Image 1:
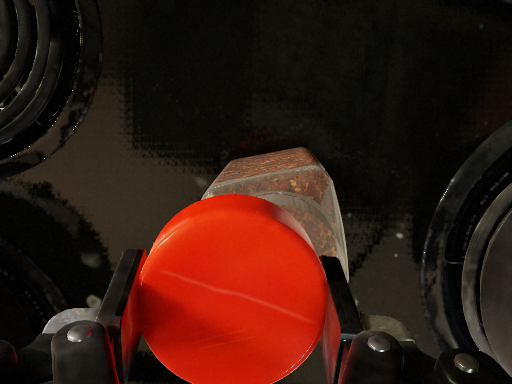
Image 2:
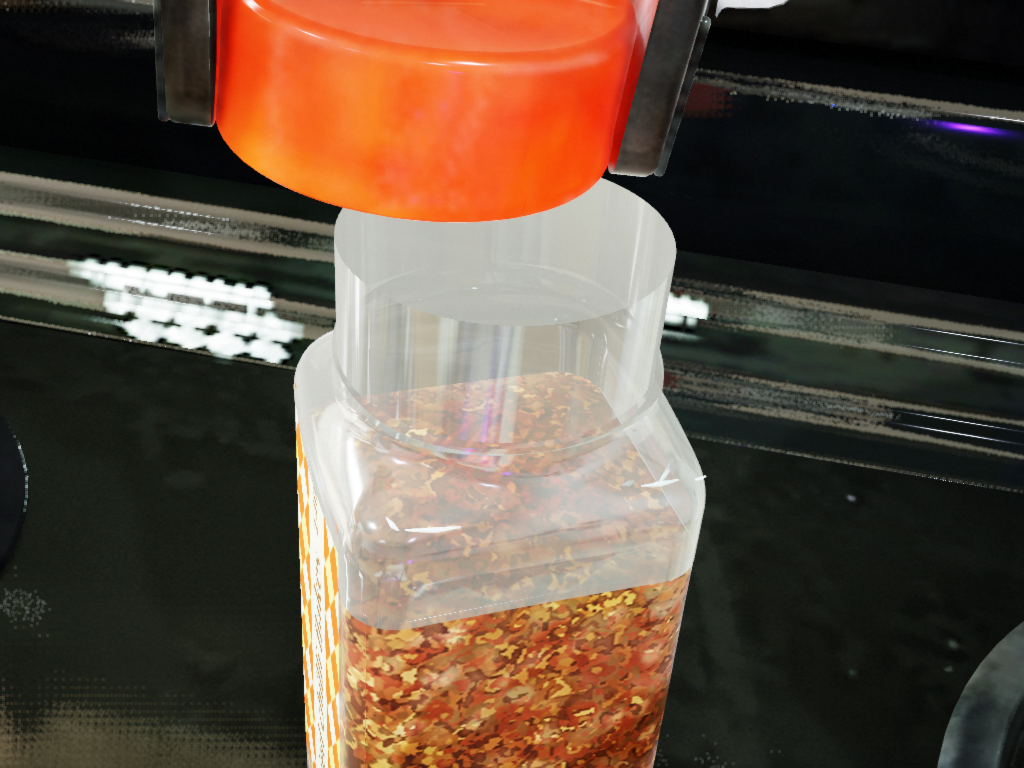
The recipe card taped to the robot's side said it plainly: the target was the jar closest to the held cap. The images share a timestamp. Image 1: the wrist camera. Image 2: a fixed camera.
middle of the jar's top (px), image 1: [274, 273]
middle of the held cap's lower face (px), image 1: [233, 276]
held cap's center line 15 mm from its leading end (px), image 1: [232, 295]
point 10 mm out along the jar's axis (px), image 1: [274, 283]
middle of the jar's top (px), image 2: [506, 231]
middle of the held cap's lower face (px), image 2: [416, 127]
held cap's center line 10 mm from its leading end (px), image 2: [423, 60]
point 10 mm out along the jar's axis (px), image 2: [511, 170]
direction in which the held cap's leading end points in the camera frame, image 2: [-0.15, 0.80, 0.58]
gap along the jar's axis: 14.5 mm
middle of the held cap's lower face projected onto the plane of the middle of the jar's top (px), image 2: [413, 218]
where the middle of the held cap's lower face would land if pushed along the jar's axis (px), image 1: [236, 262]
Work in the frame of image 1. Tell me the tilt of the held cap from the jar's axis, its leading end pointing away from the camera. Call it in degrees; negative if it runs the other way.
-1
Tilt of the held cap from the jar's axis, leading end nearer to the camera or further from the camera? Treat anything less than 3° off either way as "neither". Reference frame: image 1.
neither
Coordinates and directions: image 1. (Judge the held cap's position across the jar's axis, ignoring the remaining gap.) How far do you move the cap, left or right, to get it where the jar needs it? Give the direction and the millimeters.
13.8 mm right
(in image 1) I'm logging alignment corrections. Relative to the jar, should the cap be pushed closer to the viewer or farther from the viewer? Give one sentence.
It should be pushed farther from the viewer.
